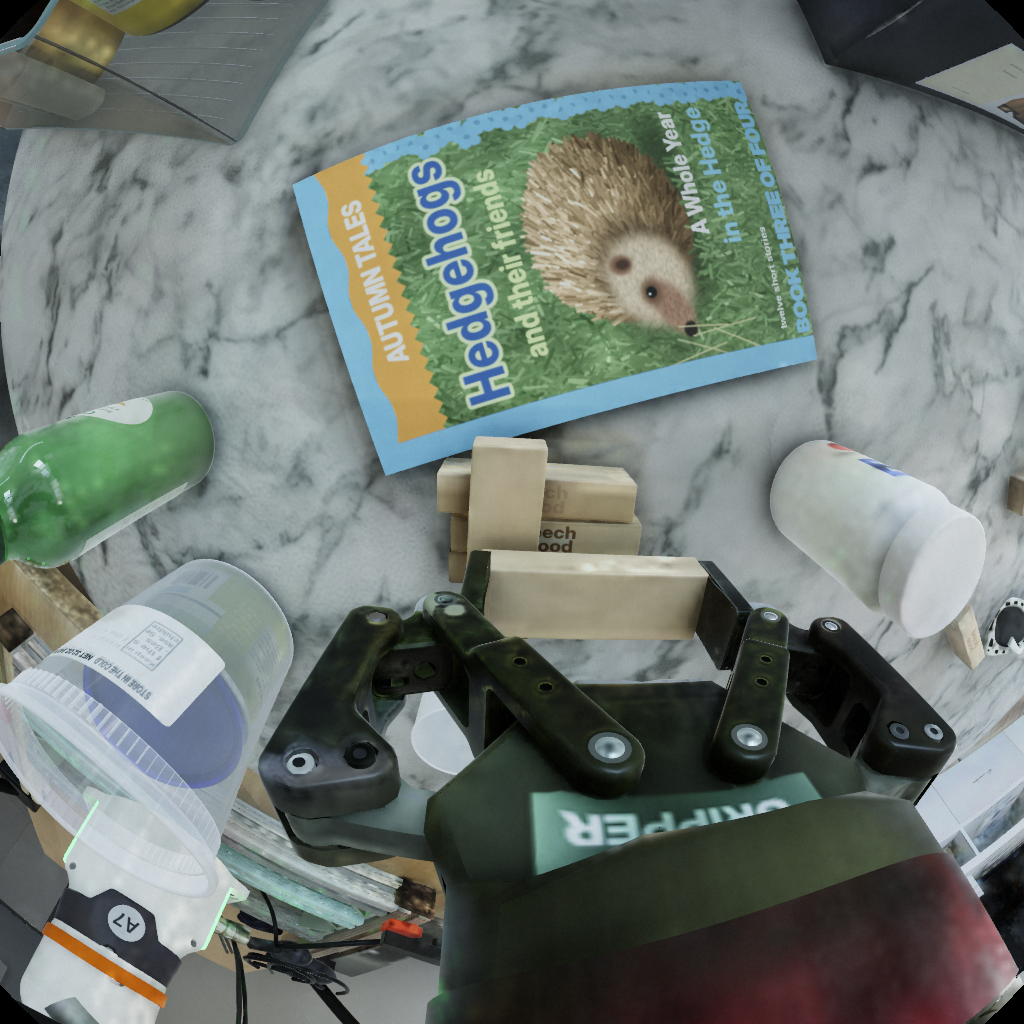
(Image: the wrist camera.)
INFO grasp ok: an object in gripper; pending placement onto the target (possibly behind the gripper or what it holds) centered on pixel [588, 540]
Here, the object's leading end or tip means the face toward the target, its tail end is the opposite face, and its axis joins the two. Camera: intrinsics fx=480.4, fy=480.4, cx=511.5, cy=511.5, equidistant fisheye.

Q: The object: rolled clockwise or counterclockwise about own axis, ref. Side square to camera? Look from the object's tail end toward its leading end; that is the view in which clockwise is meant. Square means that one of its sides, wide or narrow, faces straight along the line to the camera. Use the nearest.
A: Clockwise

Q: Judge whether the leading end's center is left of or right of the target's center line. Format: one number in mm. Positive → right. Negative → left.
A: -5

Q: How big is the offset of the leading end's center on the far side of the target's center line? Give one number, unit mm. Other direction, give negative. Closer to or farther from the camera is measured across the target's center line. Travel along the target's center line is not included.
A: +6

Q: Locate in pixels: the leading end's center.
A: (588, 586)

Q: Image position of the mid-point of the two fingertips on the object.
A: (590, 571)

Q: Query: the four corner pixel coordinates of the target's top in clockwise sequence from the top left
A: (536, 520), (643, 524), (638, 559), (533, 555)

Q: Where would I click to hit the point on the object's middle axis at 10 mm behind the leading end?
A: (592, 600)

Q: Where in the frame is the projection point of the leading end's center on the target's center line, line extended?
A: (598, 567)

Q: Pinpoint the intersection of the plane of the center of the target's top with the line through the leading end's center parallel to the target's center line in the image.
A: (579, 557)

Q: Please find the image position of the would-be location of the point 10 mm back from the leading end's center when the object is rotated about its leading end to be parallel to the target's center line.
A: (592, 600)
